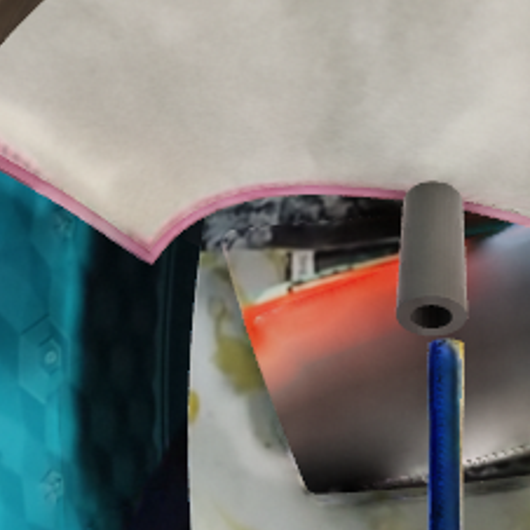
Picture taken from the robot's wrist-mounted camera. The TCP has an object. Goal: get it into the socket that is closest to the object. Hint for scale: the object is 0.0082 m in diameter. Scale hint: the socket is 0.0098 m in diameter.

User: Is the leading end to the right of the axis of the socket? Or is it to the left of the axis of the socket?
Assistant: right
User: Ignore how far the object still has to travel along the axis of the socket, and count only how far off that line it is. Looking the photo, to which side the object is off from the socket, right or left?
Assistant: Right
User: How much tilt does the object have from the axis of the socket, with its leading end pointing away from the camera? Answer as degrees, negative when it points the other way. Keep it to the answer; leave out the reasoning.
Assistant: -11
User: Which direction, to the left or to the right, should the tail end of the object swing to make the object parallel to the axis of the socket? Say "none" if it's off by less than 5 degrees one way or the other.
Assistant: none
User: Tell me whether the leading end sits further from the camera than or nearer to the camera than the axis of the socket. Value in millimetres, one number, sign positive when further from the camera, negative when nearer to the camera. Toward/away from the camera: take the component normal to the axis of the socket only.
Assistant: -0.1
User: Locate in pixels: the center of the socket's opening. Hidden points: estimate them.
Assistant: (431, 317)
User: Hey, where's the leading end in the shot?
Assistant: (445, 345)
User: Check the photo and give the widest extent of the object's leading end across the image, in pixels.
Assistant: 35
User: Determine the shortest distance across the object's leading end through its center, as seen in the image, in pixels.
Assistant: 12
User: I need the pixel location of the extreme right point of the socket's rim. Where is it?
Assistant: (452, 317)
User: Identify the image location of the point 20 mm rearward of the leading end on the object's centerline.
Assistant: (445, 431)
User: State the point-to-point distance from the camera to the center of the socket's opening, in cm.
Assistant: 11.4 cm
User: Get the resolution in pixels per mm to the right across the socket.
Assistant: 4.2
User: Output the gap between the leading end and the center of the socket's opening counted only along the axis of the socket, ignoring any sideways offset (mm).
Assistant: 7.8
